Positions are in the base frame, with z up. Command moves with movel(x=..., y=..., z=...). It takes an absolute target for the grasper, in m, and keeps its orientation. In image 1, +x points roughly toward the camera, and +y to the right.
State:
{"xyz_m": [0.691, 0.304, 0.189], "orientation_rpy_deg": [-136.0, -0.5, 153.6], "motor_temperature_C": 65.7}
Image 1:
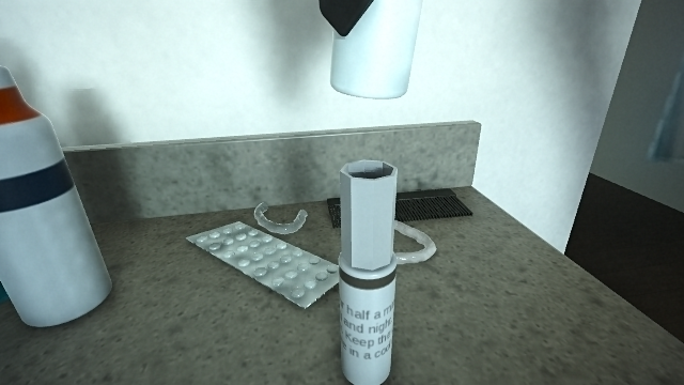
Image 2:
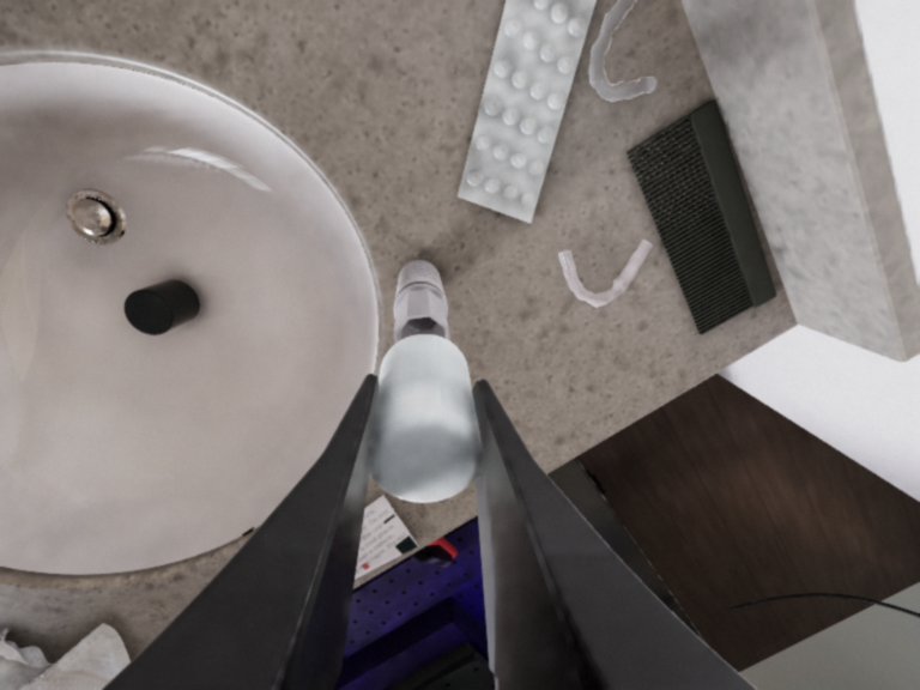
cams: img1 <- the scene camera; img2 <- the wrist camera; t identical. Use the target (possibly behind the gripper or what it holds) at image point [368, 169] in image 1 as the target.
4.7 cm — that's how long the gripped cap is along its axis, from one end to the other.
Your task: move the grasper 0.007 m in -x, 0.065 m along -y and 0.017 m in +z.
movel(x=0.684, y=0.239, z=0.206)
